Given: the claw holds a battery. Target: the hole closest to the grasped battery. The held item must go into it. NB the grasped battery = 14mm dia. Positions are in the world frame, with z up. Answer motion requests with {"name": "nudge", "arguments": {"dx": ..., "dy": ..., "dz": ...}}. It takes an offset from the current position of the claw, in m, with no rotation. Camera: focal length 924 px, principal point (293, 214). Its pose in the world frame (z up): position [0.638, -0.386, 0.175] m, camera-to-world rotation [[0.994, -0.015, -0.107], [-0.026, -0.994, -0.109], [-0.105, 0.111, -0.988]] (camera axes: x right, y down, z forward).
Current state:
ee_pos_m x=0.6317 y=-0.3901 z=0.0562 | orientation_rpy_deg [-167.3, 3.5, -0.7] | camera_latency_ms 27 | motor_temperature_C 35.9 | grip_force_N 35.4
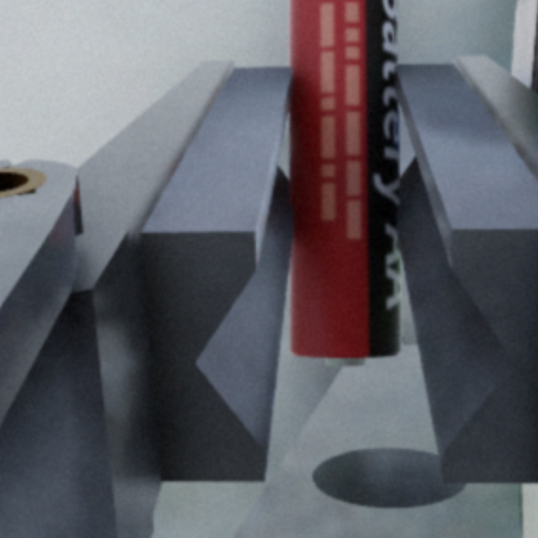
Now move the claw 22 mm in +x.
{"name": "nudge", "arguments": {"dx": 0.0220, "dy": 0.0000, "dz": 0.0000}}

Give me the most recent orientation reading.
[-167.3, 3.5, -0.7]
